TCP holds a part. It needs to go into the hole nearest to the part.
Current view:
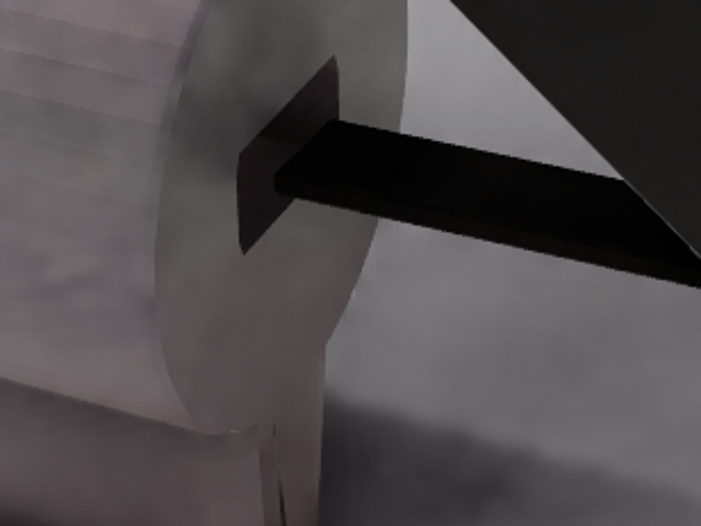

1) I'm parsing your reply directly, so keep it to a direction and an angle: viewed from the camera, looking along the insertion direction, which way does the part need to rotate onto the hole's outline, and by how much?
counterclockwise 5°
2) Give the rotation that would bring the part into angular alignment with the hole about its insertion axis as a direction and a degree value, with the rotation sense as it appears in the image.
anticlockwise 5 deg
